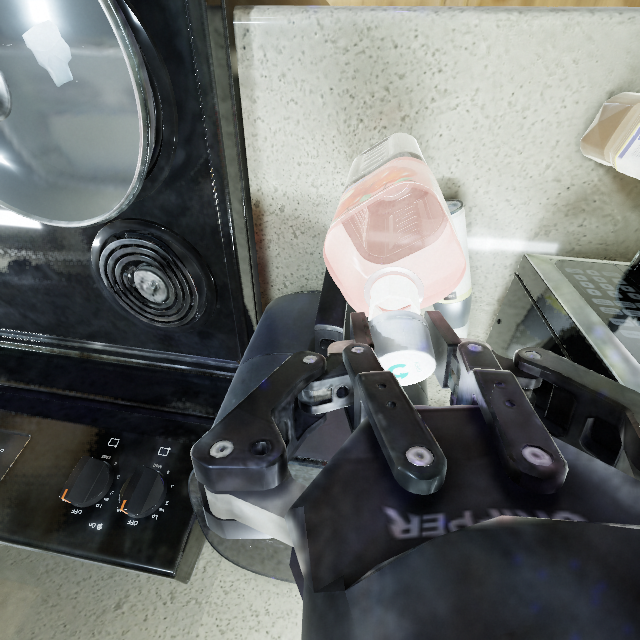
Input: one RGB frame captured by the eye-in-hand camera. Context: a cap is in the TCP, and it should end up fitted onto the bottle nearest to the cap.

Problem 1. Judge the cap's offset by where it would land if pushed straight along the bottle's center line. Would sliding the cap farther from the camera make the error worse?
Yes
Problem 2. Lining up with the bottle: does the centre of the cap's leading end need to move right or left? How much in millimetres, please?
left, 0.6 mm
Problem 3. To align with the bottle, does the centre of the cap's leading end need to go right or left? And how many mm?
left, 0.6 mm
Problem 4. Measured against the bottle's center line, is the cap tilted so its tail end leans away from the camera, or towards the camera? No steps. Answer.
away
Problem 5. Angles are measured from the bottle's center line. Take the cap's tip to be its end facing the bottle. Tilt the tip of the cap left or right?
Right
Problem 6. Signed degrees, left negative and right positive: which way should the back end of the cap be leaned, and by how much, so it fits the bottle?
-7°
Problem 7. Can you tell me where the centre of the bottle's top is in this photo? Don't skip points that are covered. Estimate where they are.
(393, 316)
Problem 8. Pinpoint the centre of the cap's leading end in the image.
(395, 330)
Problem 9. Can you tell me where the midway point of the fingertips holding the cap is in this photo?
(392, 329)
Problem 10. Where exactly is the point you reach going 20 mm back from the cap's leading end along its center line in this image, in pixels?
(401, 364)
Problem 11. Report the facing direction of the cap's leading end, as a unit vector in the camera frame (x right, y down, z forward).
[0.00, -0.76, 0.66]
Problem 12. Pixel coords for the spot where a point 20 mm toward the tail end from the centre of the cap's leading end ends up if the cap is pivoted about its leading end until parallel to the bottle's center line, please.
(396, 357)
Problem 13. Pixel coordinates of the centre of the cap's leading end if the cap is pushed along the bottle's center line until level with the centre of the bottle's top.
(395, 322)
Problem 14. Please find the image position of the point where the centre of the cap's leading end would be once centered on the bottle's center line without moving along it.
(393, 324)
